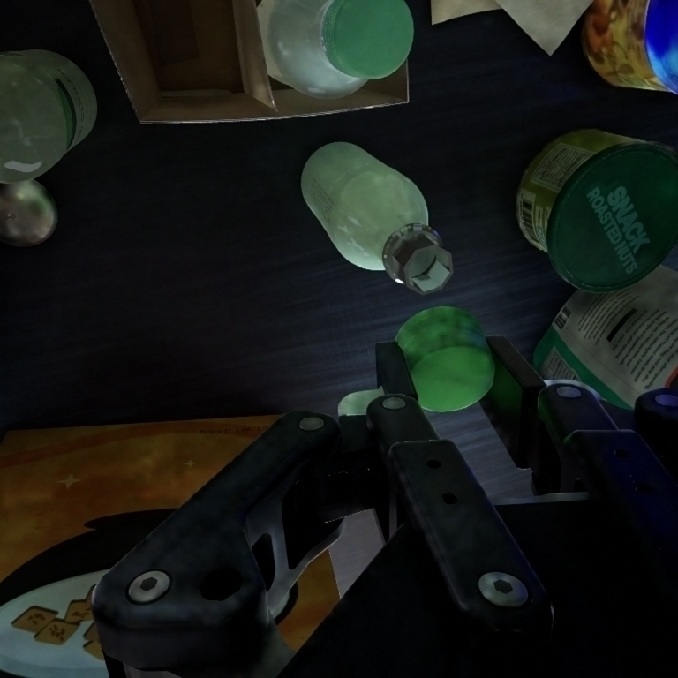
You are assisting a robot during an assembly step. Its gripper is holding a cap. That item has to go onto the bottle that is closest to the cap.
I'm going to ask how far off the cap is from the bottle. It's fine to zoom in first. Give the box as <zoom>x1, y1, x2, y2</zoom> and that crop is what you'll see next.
<zoom>220, 150, 500, 430</zoom>
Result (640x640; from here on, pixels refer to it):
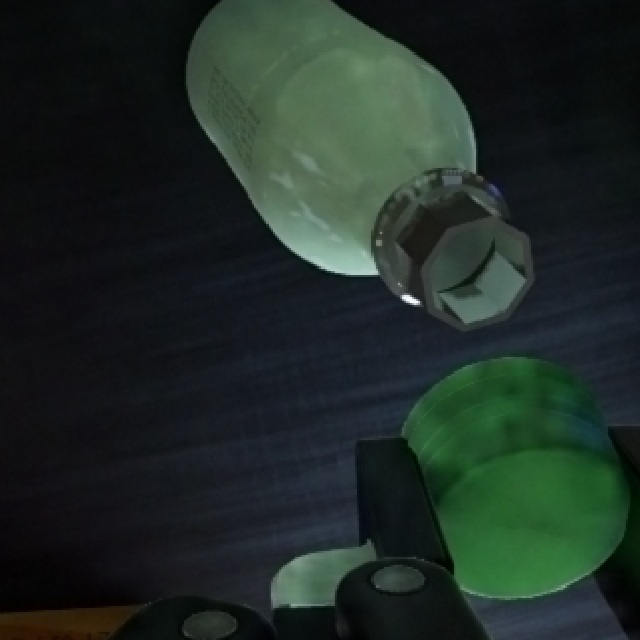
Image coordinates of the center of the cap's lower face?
(496, 432)
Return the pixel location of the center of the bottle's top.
(478, 274)
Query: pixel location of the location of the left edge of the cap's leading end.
(398, 433)
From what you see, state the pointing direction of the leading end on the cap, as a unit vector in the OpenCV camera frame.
[-0.07, -0.62, 0.78]
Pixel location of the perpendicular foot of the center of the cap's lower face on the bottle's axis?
(626, 420)
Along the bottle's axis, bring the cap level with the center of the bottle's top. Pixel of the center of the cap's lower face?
(375, 282)
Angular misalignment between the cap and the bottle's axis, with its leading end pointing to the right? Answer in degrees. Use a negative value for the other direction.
9
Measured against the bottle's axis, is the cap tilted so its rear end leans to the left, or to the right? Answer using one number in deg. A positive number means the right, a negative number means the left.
-9
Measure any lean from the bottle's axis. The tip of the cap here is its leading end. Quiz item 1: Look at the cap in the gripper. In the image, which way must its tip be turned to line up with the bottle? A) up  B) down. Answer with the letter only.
B
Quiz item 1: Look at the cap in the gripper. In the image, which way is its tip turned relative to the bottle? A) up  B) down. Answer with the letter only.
A
